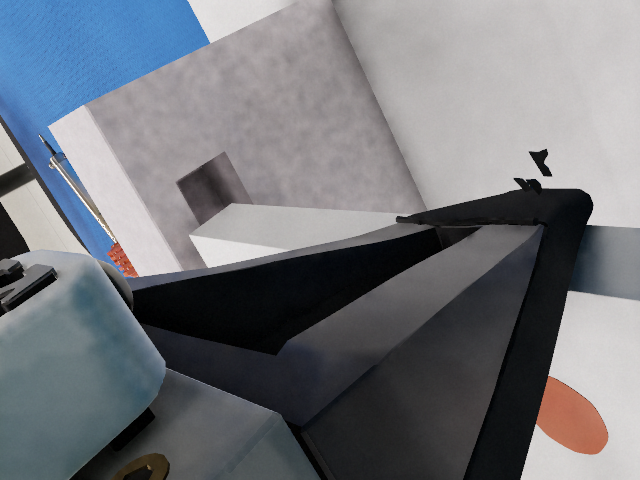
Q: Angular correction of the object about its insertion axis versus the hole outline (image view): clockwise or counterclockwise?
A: clockwise
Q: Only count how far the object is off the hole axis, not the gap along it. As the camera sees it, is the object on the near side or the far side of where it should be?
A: the near side
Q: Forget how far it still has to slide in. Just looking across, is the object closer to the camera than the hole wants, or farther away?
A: closer
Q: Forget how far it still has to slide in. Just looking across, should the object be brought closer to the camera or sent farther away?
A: farther away
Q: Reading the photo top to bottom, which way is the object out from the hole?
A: Toward the bottom
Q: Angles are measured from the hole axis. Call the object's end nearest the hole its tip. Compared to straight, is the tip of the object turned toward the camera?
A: No
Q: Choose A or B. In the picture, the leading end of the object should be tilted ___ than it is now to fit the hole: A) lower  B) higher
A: A
